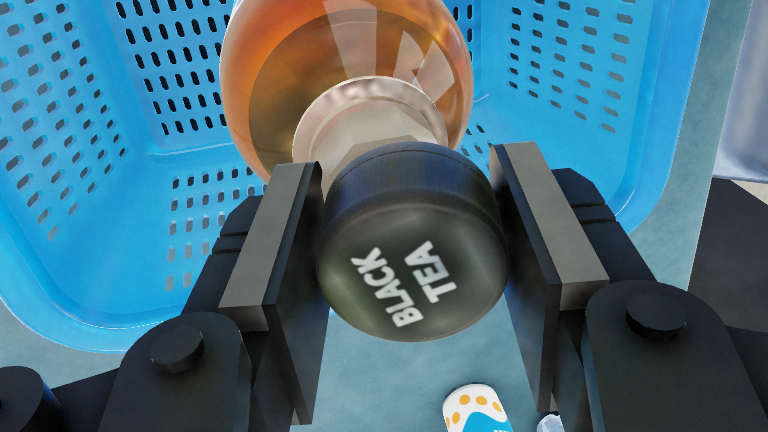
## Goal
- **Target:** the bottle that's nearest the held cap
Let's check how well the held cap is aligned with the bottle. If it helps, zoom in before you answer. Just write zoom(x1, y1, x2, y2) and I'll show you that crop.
zoom(260, 60, 590, 390)
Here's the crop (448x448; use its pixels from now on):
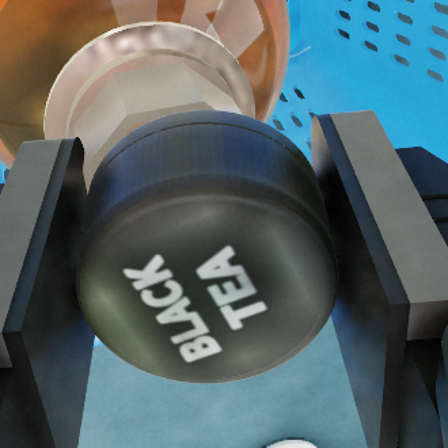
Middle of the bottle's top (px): (173,187)
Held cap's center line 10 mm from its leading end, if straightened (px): (222,260)
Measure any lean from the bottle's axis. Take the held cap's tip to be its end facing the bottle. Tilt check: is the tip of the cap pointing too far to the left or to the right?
right
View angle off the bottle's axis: 33 degrees
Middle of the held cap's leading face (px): (203,214)
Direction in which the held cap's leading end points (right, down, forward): [0.02, -0.56, 0.83]
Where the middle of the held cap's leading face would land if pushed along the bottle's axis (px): (197,199)
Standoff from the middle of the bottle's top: 3.8 mm
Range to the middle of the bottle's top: 9.4 cm
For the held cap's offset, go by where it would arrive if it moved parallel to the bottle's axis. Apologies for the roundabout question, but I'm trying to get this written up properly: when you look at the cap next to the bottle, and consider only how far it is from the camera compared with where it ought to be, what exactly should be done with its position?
Move it closer to the camera
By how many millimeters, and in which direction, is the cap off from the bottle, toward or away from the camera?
3.0 mm away from the camera
